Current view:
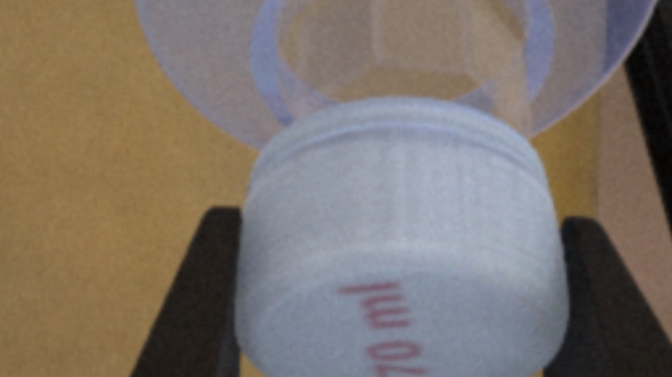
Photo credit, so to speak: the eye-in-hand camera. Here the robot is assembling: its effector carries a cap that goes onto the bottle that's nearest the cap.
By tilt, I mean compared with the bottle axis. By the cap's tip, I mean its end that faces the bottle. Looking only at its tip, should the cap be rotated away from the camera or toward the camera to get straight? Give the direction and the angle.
Away from the camera, 8°
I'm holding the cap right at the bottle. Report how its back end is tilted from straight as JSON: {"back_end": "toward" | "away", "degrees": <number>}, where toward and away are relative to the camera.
{"back_end": "away", "degrees": 8}
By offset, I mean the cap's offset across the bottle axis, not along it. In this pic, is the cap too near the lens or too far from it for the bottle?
Too far
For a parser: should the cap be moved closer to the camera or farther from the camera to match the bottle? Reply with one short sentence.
It should be moved closer to the camera.
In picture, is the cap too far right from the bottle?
No
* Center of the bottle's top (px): (407, 151)
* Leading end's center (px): (397, 189)
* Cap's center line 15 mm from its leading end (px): (399, 312)
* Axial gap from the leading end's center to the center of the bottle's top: 3.6 mm
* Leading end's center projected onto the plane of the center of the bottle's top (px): (396, 166)
